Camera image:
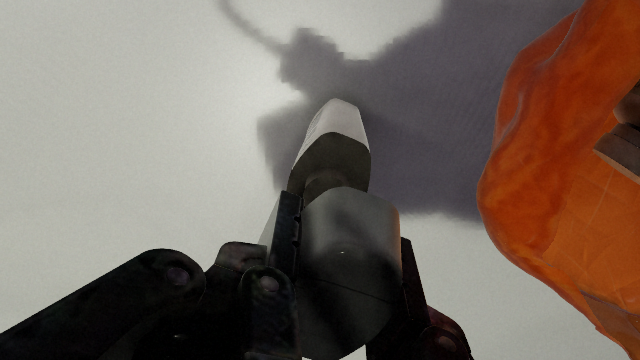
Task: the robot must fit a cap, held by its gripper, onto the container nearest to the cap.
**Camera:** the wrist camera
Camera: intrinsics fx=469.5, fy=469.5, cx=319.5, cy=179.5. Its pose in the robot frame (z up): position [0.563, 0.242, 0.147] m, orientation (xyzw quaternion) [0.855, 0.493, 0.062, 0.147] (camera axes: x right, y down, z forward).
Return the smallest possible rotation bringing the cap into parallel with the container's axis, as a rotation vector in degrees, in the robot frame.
[-11, -15, 0]
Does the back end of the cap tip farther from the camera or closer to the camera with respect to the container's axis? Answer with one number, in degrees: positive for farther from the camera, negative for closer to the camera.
+19
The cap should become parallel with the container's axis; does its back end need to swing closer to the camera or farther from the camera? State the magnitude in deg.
19° closer
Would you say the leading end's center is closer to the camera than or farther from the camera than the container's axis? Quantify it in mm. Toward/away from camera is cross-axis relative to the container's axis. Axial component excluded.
0.4 mm closer
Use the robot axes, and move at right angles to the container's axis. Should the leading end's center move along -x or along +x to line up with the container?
-x
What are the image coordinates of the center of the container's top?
(326,198)
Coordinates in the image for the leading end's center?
(336,248)
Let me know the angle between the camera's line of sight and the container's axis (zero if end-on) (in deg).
21
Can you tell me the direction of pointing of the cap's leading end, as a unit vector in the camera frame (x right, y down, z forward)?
[0.07, -0.60, 0.80]
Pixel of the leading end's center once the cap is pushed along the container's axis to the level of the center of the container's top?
(337,198)
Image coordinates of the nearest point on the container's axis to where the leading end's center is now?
(322,249)
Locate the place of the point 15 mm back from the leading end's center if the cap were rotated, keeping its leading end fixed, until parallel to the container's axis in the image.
(336,274)
